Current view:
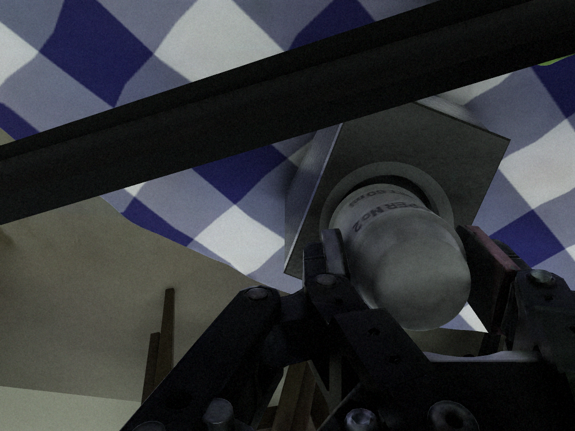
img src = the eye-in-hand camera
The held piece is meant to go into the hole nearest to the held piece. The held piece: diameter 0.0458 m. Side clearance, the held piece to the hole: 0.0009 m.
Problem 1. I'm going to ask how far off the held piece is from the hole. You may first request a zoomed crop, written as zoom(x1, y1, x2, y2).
zoom(240, 120, 450, 330)
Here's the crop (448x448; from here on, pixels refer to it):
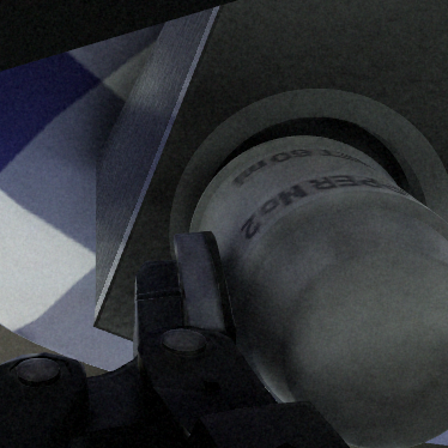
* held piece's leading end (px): (299, 246)
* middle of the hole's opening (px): (312, 232)
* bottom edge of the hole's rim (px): (308, 343)
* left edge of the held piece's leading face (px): (187, 246)
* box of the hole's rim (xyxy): [197, 117, 427, 342]
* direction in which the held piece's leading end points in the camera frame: [0.02, -0.17, 0.99]
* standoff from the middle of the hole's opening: 1.2 mm
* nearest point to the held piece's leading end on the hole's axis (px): (313, 233)
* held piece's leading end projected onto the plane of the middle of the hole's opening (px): (298, 245)
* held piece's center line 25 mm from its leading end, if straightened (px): (323, 275)
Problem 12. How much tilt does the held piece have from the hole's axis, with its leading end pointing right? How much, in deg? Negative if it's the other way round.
0
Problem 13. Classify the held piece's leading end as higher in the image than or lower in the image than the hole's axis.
lower
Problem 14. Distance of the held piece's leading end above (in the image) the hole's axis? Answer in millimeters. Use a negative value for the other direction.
-2.8
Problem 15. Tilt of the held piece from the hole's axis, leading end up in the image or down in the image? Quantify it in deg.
0°
